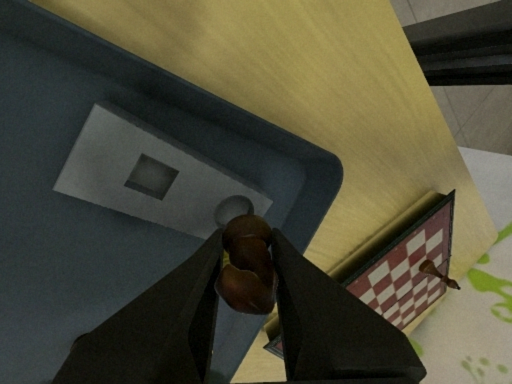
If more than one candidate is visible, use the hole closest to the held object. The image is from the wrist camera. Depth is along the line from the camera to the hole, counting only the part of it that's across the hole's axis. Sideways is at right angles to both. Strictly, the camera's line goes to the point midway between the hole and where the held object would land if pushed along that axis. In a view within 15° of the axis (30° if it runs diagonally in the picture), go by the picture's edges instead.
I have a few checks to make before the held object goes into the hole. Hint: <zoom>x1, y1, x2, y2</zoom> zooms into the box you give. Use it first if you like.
<zoom>120, 160, 340, 380</zoom>
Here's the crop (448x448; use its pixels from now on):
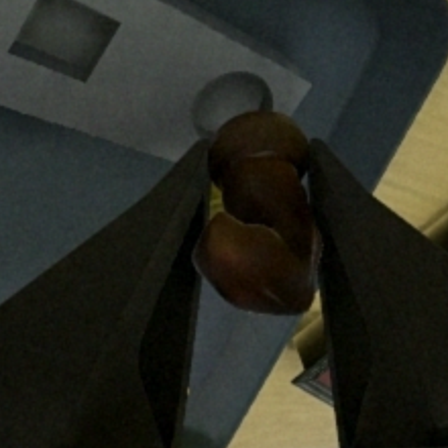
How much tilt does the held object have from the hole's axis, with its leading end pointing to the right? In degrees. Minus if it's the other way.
13
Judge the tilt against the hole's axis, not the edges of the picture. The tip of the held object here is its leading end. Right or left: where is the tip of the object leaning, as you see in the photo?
right
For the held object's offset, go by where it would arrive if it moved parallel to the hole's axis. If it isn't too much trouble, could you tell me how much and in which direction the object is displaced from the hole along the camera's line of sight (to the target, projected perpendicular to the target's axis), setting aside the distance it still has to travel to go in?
8.1 mm toward the camera
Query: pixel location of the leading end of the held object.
(257, 148)
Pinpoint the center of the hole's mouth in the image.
(233, 110)
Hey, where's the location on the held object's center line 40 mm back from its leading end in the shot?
(280, 278)
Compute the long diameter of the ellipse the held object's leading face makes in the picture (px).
98 px
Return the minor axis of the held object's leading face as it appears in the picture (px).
74 px
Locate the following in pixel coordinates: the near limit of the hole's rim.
(214, 78)
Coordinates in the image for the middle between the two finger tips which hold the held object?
(260, 155)
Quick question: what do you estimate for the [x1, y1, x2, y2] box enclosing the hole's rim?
[190, 71, 273, 146]
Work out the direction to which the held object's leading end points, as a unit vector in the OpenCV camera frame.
[-0.16, -0.50, 0.85]
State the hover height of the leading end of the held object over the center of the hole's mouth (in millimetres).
33.9 mm
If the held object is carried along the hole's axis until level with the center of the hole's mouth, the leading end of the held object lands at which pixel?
(225, 93)
